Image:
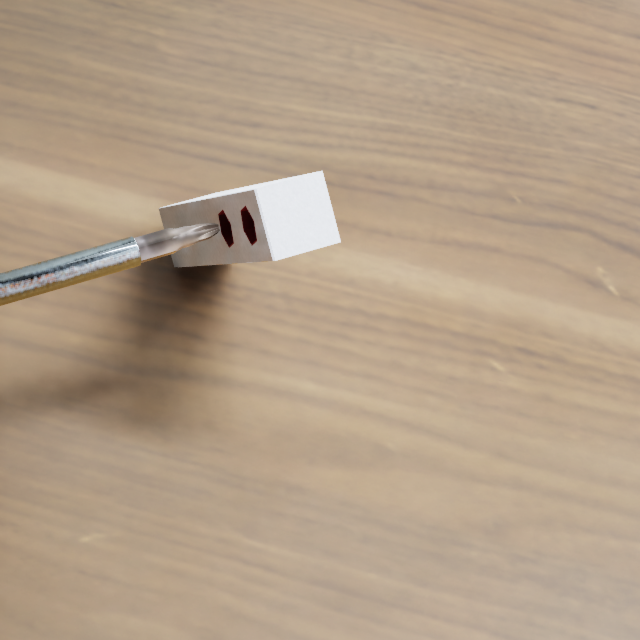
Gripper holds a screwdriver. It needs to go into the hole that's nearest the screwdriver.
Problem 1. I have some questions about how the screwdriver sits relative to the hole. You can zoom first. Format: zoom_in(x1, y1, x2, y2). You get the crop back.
zoom_in(110, 180, 270, 340)
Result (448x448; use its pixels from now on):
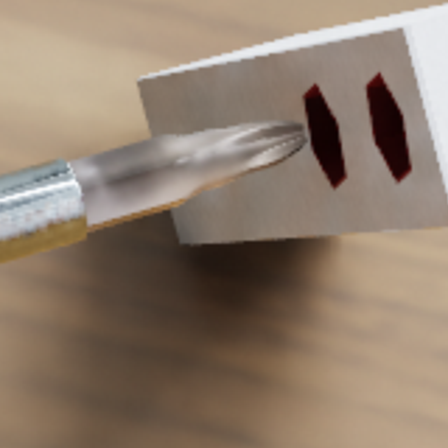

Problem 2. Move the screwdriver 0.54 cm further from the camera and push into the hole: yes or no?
Yes. It's already straight, so go ahead.

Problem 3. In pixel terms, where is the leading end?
(302, 132)

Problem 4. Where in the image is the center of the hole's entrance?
(324, 136)

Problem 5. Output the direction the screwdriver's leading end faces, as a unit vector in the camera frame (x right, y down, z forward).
[0.90, -0.28, 0.34]

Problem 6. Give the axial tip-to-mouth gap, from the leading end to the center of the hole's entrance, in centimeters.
0.37

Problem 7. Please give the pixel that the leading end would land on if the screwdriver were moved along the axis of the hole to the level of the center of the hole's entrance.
(336, 123)

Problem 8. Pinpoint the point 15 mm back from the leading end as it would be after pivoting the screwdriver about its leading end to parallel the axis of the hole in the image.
(160, 171)
